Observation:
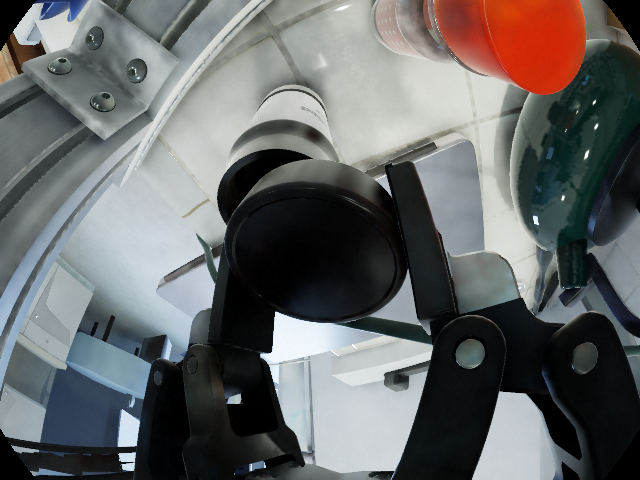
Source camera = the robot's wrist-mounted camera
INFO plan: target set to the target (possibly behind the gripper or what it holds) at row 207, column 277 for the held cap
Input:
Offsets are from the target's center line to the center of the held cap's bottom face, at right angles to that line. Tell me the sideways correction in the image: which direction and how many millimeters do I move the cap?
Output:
Left, 12.8 mm
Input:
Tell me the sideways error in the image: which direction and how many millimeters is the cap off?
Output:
Right, 12.8 mm
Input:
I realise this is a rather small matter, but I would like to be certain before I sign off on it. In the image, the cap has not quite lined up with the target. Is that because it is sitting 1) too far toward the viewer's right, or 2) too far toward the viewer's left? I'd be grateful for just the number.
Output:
1
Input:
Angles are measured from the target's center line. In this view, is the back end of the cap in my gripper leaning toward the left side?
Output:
Yes
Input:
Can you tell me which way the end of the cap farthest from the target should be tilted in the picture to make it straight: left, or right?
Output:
Right
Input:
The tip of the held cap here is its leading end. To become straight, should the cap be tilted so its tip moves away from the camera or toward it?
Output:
It should be tilted so its tip moves toward the camera.
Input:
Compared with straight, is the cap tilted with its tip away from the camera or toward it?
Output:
It's tilted with its tip away from the camera.
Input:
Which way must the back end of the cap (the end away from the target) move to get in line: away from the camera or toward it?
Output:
Away from the camera
